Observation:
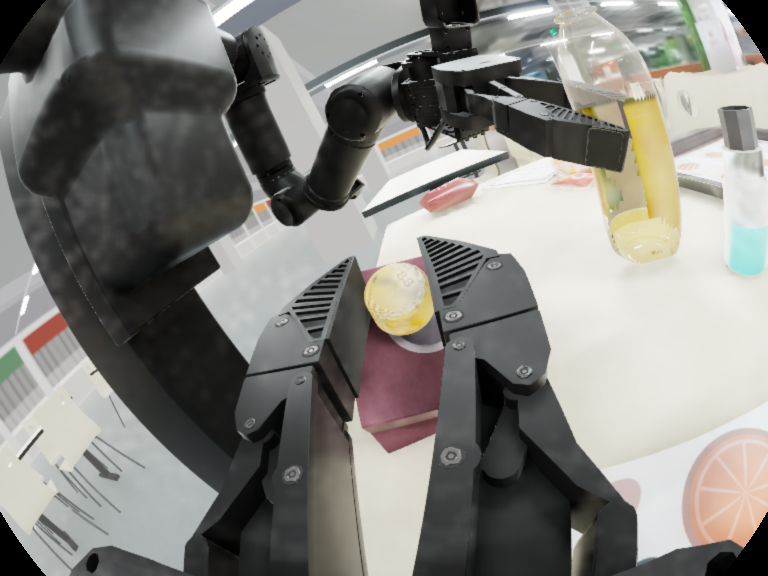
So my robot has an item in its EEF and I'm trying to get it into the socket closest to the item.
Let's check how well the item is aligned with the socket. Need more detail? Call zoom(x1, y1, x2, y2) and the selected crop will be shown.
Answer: zoom(310, 220, 490, 400)
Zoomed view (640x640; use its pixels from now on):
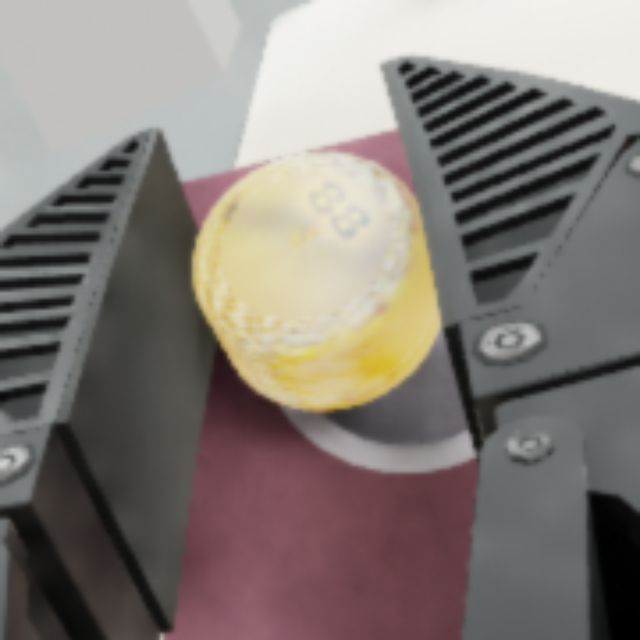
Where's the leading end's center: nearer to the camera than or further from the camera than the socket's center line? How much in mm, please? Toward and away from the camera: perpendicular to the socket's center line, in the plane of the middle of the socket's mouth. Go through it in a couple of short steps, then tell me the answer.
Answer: Leading end at (332, 309), socket at (406, 336)
Gap along the axis ≈ 7.1 mm
Pushed straight in, it lands at (335, 333)
Its miss has a component of 7.6 px further from the camera
Scale that way ≈ 6.31 px/mm
Offset = 7.6 / 6.31 = 1.2 mm
Answer: Further, 1.2 mm
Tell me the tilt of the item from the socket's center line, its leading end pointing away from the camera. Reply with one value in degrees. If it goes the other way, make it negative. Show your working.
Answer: Leading end at (332, 309)
10 mm back along its center line: (315, 270)
If it were straight, that would be at (328, 272)
The difference has a component of 2.8 px further from the camera
At about 6.72 px/mm, that's 2.8 / 6.72 = 0.4 mm
Its back end leans asin(0.4 / 10) = 2° that way, so its leading end points nearer to the camera
Answer: -2
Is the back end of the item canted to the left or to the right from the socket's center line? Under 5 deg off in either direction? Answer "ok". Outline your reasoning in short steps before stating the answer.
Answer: Leading end at (332, 309)
10 mm back along its center line: (315, 270)
If it were straight, that would be at (328, 272)
The difference has a component of 12.6 px to the left
At about 7.79 px/mm, that's 12.6 / 7.79 = 1.6 mm
Its back end leans asin(1.6 / 10) = 9° that way, so its leading end points to the right
Answer: Left
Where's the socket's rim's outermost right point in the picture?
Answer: (522, 329)
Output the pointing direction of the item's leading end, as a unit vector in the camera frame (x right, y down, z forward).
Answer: [0.27, 0.55, 0.79]
